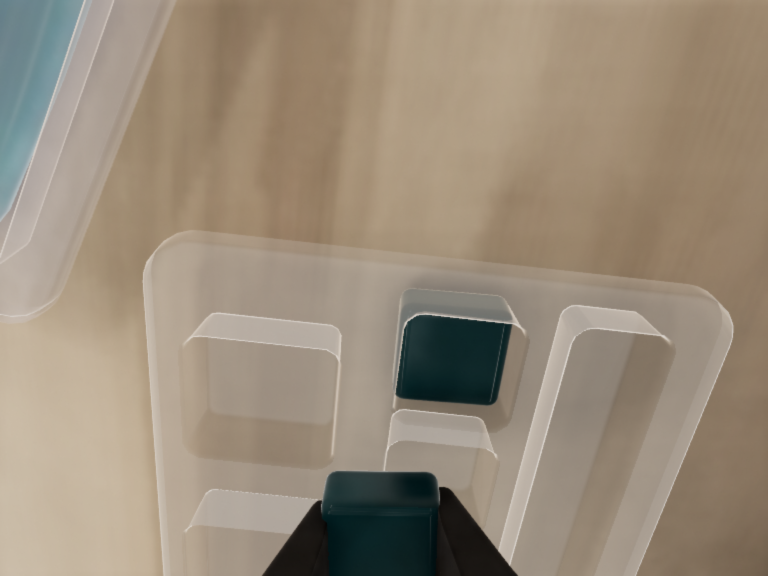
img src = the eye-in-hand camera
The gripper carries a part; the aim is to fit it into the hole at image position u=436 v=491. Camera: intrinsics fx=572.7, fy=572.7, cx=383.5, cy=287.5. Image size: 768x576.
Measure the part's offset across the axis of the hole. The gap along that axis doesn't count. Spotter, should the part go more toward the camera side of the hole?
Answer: No
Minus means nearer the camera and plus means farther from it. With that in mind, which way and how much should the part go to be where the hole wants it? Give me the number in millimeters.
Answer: +2.7 mm
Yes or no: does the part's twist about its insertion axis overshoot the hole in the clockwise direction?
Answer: No
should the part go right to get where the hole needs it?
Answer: yes
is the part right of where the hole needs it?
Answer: no
